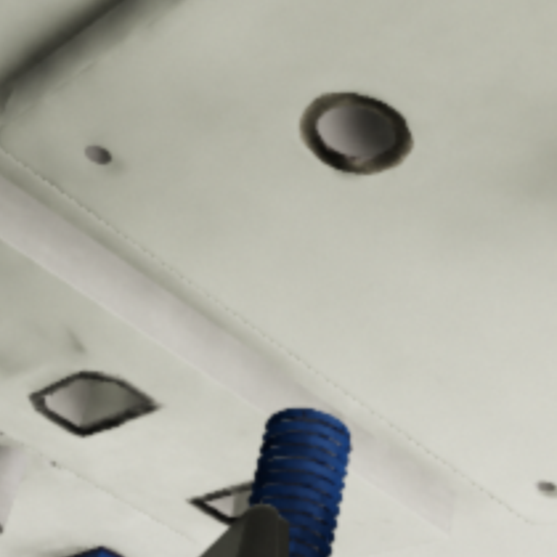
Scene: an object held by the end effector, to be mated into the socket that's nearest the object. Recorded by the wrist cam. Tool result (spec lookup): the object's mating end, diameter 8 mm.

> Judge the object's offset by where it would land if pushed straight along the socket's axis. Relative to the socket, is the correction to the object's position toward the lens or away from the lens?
Away from the lens

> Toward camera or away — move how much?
2.7 mm away from the camera.

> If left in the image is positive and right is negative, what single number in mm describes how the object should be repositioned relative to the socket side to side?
+1.8 mm

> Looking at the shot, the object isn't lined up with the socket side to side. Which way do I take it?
Left

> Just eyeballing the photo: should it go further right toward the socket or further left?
It should go further left.
